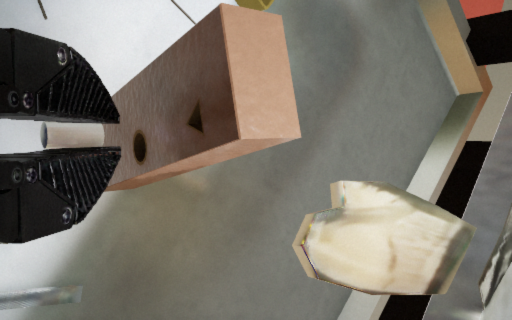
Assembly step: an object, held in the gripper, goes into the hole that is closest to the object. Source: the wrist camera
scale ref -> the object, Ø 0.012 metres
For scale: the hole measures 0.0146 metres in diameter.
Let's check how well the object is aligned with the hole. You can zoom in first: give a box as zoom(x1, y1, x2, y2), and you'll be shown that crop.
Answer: zoom(0, 70, 150, 220)
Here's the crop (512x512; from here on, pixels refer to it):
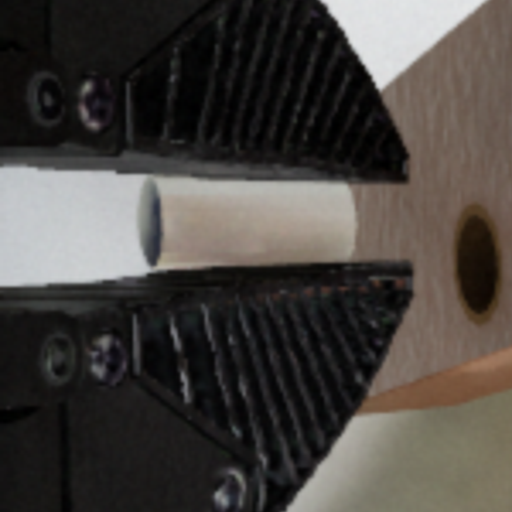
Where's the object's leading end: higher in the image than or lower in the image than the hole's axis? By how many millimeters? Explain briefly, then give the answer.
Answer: Leading end at (344, 221), hole at (476, 264)
Gap along the axis ≈ 18.3 mm
Pushed straight in, it lands at (469, 219)
Its miss has a component of 45.1 px up in the image
Scale that way ≈ 6.82 px/mm
Offset = 45.1 / 6.82 = 6.6 mm
Answer: 6.6 mm higher
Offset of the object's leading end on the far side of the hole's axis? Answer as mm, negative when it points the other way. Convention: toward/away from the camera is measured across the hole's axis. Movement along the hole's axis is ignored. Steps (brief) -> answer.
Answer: Leading end at (344, 221), hole at (476, 264)
Gap along the axis ≈ 18.3 mm
Pushed straight in, it lands at (469, 219)
Its miss has a component of 5.0 px away from the camera
Scale that way ≈ 2.75 px/mm
Offset = 5.0 / 2.75 = 1.8 mm
Answer: 1.8
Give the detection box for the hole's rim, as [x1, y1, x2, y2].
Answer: [457, 214, 497, 313]
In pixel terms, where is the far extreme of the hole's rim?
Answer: (457, 264)
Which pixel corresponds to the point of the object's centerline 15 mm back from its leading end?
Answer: (230, 222)
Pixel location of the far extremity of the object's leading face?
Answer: (329, 222)
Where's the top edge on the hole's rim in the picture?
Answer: (474, 214)
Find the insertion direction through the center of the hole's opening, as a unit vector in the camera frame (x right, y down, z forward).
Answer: [0.78, -0.06, 0.62]
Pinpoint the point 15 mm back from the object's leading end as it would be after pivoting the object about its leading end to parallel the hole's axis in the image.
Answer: (229, 223)
